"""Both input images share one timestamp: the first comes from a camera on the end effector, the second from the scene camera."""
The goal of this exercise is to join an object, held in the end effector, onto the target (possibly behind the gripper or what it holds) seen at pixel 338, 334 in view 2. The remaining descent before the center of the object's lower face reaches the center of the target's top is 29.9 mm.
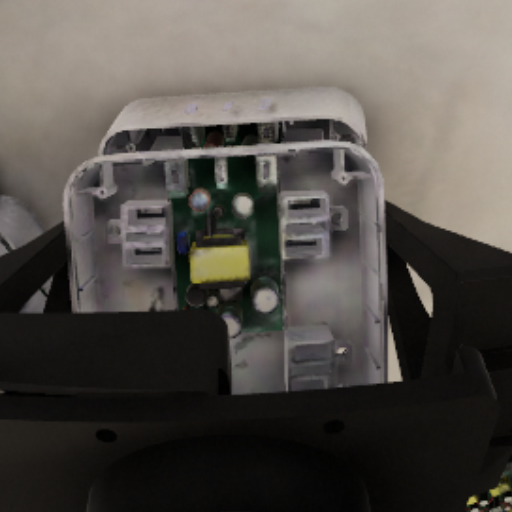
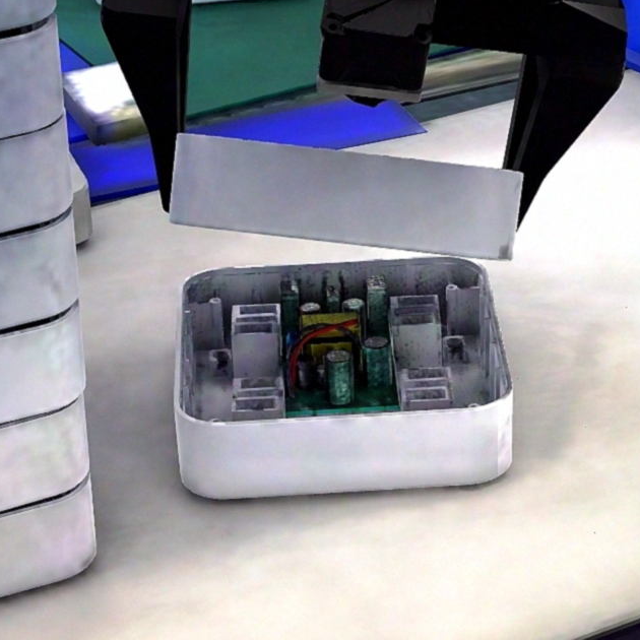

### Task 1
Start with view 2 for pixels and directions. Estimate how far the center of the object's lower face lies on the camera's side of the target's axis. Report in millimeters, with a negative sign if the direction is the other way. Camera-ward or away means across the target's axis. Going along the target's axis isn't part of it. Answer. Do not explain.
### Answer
-0.2
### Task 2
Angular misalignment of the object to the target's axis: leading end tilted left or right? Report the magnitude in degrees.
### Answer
9 degrees left
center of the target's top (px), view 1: (240, 238)
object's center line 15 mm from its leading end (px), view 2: (343, 188)
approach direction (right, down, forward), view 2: [0.02, 0.89, 0.46]
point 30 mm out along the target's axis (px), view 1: (227, 291)
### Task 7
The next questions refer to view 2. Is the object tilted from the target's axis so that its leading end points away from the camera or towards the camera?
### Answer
towards
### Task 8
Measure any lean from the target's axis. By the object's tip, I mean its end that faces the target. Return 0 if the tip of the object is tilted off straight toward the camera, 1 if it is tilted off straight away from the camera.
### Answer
0
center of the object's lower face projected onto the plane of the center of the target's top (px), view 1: (242, 238)
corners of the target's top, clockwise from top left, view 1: (89, 126), (367, 110), (372, 332), (140, 332)
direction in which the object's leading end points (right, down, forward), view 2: [-0.11, 0.99, 0.02]
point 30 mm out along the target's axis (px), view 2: (334, 241)
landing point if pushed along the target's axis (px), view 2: (341, 334)
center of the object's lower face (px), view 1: (230, 290)
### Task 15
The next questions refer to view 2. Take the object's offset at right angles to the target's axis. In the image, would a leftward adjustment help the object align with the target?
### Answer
Yes
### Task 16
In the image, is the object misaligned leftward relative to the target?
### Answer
No
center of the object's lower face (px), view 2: (337, 241)
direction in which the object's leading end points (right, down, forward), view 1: [0.07, 0.03, 1.00]
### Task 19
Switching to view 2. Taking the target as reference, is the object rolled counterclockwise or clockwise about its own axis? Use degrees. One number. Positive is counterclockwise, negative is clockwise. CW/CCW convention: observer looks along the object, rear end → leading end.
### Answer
-2
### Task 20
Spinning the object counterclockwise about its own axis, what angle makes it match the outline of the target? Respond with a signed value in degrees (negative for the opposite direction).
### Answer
2
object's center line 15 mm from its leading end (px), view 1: (229, 302)
